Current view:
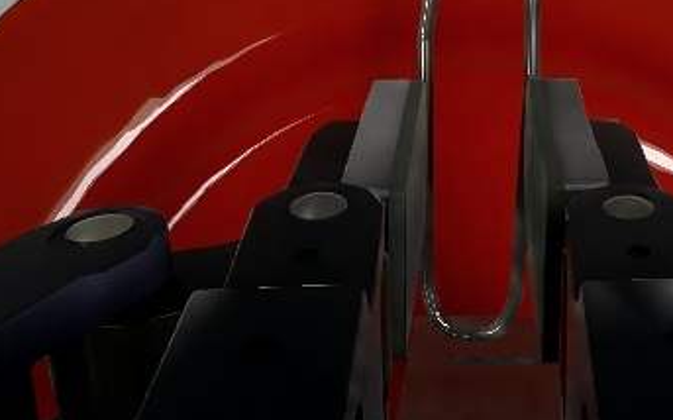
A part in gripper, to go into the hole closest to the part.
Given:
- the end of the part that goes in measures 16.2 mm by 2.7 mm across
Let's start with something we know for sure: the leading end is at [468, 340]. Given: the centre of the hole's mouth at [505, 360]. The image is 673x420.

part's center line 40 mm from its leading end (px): [476, 73]
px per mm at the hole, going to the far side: 1.9
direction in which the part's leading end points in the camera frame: [-0.03, 0.96, 0.26]
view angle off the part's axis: 64 degrees
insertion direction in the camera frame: [-0.02, 1.00, 0.09]
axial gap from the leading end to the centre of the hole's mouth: 5 mm
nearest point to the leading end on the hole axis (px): [505, 327]
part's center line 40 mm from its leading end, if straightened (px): [474, 69]
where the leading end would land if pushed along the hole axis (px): [467, 374]

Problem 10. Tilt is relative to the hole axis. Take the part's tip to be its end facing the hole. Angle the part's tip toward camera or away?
toward

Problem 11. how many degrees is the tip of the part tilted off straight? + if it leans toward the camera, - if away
-10°

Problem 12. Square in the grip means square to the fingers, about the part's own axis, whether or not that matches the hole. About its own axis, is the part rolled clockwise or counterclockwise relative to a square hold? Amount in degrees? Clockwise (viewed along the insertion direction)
clockwise, 15 degrees

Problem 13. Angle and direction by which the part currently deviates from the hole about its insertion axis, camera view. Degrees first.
16° clockwise

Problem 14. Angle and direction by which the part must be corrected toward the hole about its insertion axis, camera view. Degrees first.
16° counterclockwise

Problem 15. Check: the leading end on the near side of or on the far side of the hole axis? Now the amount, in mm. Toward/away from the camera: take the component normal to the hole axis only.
near side, 8 mm
